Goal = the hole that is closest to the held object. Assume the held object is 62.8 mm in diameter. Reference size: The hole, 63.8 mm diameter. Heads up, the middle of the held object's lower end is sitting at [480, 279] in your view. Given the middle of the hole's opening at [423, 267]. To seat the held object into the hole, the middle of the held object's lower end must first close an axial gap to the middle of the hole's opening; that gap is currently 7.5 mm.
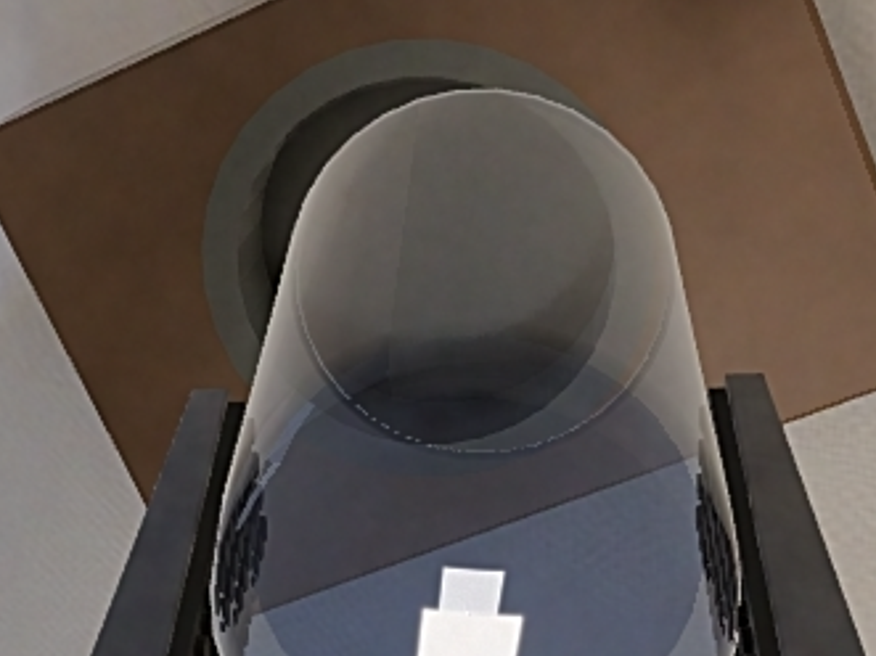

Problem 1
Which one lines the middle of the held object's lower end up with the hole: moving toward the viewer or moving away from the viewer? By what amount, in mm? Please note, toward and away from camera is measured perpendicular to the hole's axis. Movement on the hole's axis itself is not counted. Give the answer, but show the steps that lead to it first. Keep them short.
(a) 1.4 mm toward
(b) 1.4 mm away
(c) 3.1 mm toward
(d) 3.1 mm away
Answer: Leading end at [480, 279], hole at [423, 267]
Gap along the axis ≈ 7.5 mm
Pushed straight in, it lands at [483, 266]
Its miss has a component of 17.7 px toward the viewer
Scale that way ≈ 5.74 px/mm
Offset = 17.7 / 5.74 = 3.1 mm
Answer: d

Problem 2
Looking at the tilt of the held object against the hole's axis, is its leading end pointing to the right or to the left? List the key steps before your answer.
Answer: Leading end at [480, 279]
50 mm back along its center line: [478, 380]
If it were straight, that would be at [456, 378]
The difference has a component of 21.6 px to the right
At about 7.33 px/mm, that's 21.6 / 7.33 = 2.9 mm
Its rear end leans asin(2.9 / 50) = 3° that way, so its leading end points to the left
Answer: left

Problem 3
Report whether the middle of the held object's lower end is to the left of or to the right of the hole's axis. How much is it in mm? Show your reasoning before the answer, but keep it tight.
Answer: Leading end at [480, 279], hole at [423, 267]
Gap along the axis ≈ 7.5 mm
Pushed straight in, it lands at [483, 266]
Its miss has a component of 57.1 px to the right
Scale that way ≈ 5.96 px/mm
Offset = 57.1 / 5.96 = 9.6 mm
Answer: right, 9.6 mm

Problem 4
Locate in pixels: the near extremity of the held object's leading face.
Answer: [538, 95]

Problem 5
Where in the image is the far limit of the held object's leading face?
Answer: [427, 449]

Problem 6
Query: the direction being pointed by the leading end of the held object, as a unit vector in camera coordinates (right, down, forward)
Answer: [0.08, -0.34, 0.94]
